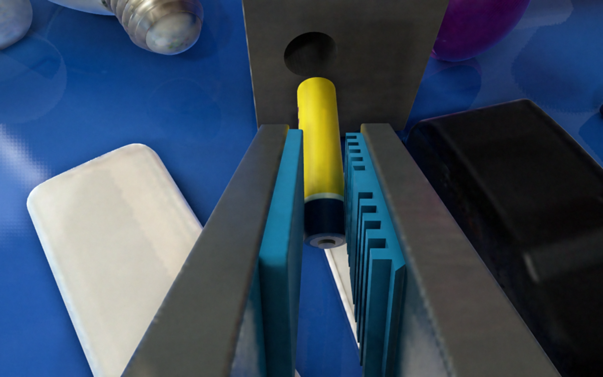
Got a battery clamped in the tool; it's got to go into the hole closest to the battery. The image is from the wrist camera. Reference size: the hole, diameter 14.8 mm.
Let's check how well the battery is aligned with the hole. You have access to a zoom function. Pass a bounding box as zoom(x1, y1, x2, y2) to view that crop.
zoom(190, 0, 410, 220)
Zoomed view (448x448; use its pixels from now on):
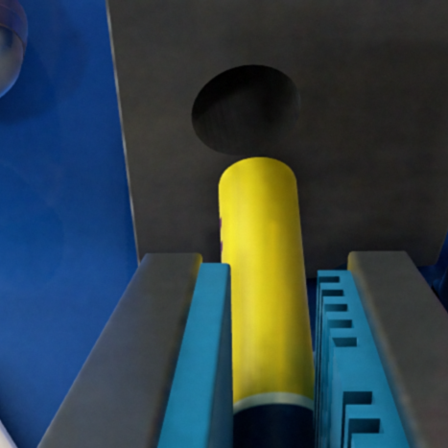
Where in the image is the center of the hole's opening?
(246, 112)
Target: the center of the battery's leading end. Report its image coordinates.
(257, 182)
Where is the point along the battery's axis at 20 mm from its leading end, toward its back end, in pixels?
(265, 310)
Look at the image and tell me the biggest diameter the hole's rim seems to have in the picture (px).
111 px
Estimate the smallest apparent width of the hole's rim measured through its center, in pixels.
88 px
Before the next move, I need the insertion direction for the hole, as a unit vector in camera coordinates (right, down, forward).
[-0.14, -0.84, 0.52]
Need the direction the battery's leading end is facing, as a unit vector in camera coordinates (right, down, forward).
[-0.03, -0.89, 0.46]
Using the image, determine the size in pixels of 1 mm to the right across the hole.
7.5
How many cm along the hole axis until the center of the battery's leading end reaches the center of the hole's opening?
0.9 cm
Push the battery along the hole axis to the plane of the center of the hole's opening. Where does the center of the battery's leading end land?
(246, 136)
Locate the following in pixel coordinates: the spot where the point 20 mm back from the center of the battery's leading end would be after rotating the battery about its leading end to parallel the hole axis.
(284, 301)
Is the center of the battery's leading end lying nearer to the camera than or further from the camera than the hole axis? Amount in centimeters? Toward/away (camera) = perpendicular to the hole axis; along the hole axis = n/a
further, 0.4 cm
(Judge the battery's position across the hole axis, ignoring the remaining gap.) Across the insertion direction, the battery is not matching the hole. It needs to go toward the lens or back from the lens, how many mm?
Toward the lens, 4 mm.
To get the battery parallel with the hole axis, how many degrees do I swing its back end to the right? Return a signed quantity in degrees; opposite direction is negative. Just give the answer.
+7
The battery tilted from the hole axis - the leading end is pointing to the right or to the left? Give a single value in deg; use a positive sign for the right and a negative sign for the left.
+7
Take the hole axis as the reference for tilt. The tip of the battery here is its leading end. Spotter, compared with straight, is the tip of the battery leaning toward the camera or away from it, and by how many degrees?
Toward the camera, 3°
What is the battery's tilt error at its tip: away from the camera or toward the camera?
The tip is off by 3° toward the camera.
